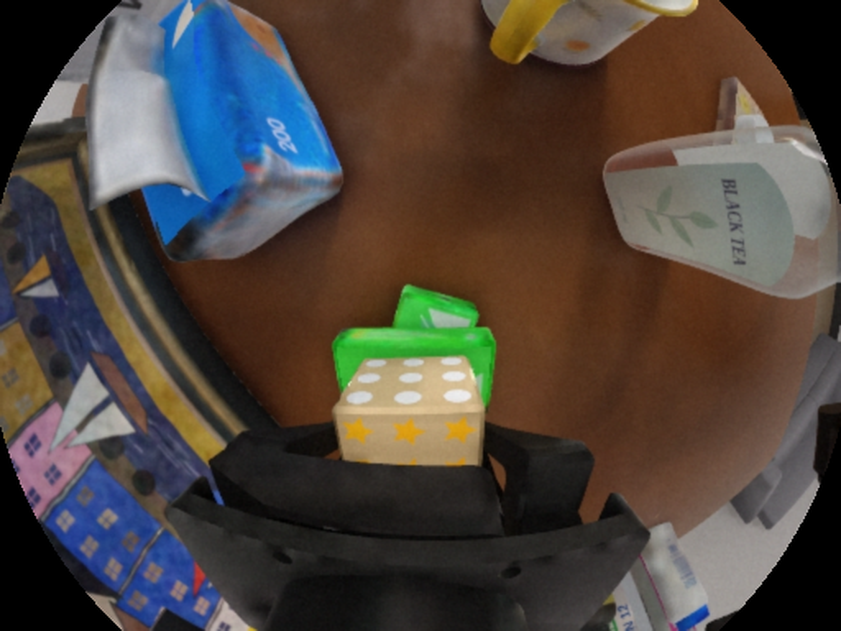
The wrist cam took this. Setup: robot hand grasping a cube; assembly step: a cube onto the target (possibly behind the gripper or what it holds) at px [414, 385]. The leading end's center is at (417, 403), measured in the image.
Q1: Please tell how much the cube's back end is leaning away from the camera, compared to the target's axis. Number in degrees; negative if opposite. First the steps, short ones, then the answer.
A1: Leading end at (417, 403)
30 mm back along its center line: (414, 435)
If it were straight, that would be at (414, 442)
The difference has a component of 6.8 px toward the camera
At about 1.59 px/mm, that's 6.8 / 1.59 = 4.3 mm
Its back end leans asin(4.3 / 30) = 8° that way, so its leading end points away from the camera
So: -8

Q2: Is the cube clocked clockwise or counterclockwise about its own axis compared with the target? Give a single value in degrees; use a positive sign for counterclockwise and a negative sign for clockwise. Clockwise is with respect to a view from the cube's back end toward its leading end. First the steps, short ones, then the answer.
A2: Across its leading end, its midline runs from (368, 403) to (466, 401)
Matched to the target, that would run from (368, 402) to (466, 403)
So it's rolled about 2° counterclockwise
So: 2

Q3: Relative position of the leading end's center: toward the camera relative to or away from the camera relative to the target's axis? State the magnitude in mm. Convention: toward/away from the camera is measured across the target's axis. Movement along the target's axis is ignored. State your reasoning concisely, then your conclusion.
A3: Leading end at (417, 403), target at (414, 385)
Gap along the axis ≈ 5.3 mm
Pushed straight on, it lands at (417, 397)
Its miss has a component of 12.3 px away from the camera
Scale that way ≈ 1.52 px/mm
Offset = 12.3 / 1.52 = 8.1 mm
So: away, 8.1 mm

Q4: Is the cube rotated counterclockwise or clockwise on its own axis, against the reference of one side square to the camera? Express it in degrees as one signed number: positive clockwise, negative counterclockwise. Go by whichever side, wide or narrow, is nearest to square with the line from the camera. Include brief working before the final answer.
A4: Across its leading end, its midline runs from (368, 403) to (466, 401)
Square to the camera, that would run from (368, 398) to (466, 407)
So it's rolled about 8° counterclockwise
So: -8

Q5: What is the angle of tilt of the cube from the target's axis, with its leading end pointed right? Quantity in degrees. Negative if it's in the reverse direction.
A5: 1
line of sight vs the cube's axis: 29 degrees
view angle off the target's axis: 33 degrees
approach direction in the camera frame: [0.03, -0.34, 0.94]
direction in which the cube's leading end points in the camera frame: [0.04, -0.20, 0.98]
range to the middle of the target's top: 16.0 cm
